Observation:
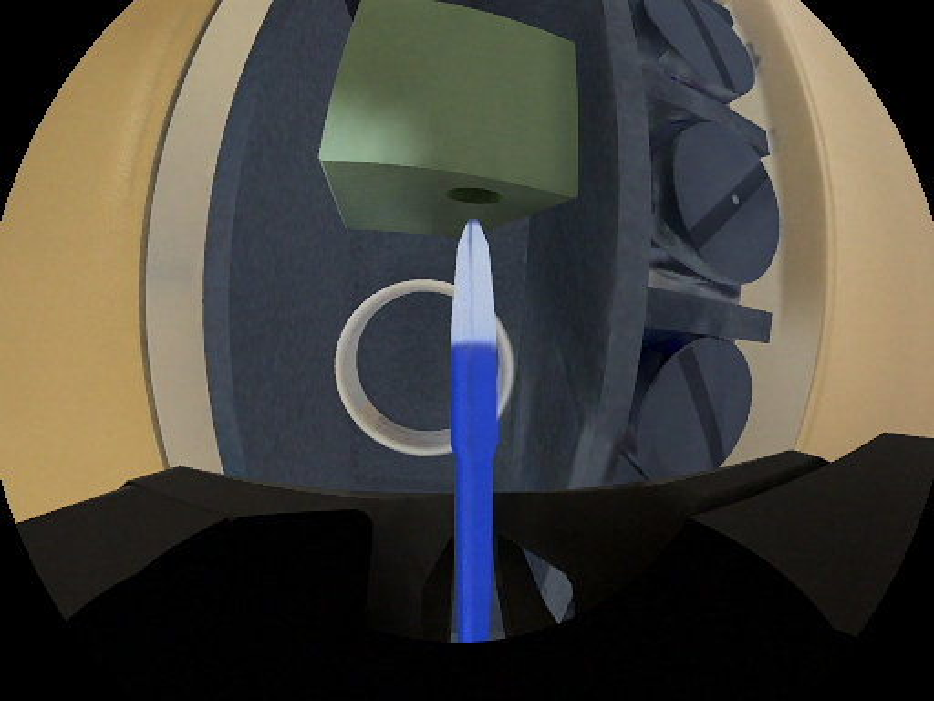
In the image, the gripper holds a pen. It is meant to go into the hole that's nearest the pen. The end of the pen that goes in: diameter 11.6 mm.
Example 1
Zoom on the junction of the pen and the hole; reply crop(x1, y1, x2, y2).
crop(360, 140, 590, 370)
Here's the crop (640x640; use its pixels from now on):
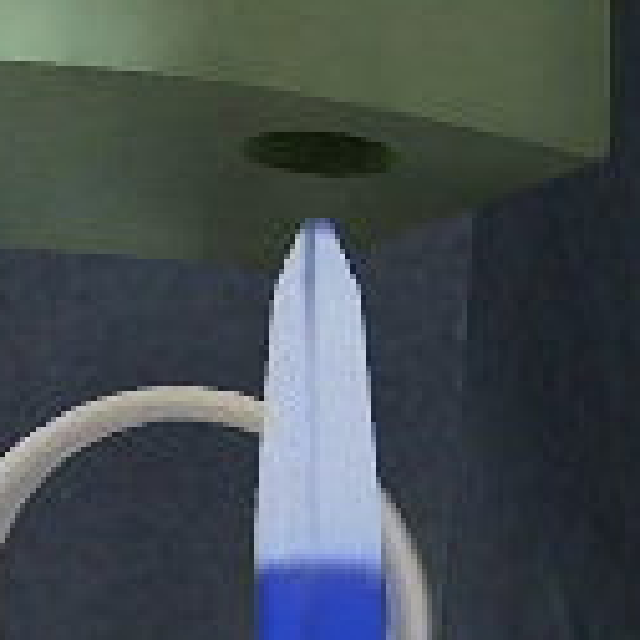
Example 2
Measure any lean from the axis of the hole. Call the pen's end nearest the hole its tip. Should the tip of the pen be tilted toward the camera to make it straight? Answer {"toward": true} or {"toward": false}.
{"toward": true}
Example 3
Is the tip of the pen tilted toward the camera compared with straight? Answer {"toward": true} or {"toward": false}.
{"toward": false}
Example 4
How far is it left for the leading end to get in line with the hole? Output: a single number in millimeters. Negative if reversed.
0.2
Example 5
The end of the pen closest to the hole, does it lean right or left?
It leans left.
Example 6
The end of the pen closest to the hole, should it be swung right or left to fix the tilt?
It should be swung right.
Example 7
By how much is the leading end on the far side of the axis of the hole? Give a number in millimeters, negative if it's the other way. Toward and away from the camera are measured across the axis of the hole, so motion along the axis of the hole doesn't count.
2.5
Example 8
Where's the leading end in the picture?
(316, 224)
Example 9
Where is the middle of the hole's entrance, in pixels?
(319, 155)
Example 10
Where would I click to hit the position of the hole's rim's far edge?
(318, 175)
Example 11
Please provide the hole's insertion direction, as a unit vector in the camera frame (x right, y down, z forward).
[0.08, -0.98, -0.18]
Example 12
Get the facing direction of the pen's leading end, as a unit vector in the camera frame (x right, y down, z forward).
[0.00, -0.99, 0.11]
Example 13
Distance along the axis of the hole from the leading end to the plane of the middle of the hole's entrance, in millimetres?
6.7 mm
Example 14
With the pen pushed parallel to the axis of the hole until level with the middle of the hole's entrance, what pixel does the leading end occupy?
(321, 161)
